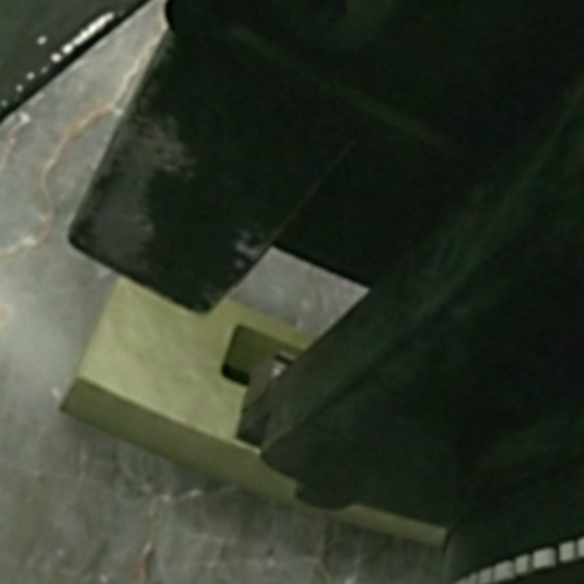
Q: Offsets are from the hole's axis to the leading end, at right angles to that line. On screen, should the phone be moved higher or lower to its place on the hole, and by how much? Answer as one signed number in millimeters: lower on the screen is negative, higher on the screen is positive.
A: -27.7 mm
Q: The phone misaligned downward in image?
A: No
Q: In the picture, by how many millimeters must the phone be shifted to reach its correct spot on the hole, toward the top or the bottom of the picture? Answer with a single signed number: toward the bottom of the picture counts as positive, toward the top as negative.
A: +27.7 mm
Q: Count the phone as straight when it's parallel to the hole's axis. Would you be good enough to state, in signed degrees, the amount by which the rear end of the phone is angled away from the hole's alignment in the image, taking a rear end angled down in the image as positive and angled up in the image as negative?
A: -5°
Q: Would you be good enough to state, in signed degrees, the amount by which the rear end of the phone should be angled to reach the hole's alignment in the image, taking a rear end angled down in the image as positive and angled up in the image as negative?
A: +5°
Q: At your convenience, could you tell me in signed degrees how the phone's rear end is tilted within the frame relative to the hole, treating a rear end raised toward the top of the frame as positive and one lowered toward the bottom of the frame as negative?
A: +5°
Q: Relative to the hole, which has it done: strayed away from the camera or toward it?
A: away
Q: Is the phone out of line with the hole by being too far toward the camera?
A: No
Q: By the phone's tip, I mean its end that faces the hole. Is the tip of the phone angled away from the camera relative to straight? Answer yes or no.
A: no
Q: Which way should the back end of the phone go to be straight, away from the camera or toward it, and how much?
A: Toward the camera, 8 degrees.
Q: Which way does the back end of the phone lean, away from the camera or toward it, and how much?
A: Away from the camera, 8 degrees.
